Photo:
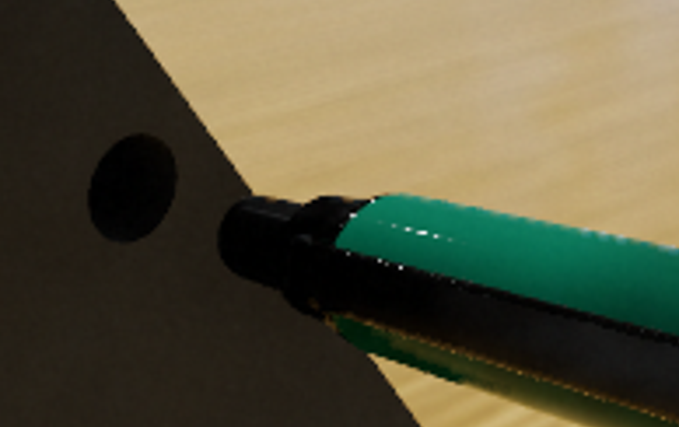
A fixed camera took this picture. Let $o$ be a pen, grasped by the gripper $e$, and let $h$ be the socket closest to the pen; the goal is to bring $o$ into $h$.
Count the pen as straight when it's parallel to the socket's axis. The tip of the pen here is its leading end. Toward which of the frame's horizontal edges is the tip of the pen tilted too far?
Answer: Toward the bottom edge

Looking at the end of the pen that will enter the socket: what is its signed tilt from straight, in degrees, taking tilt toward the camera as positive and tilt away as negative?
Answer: -12°

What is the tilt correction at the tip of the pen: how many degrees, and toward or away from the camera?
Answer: 12° toward the camera
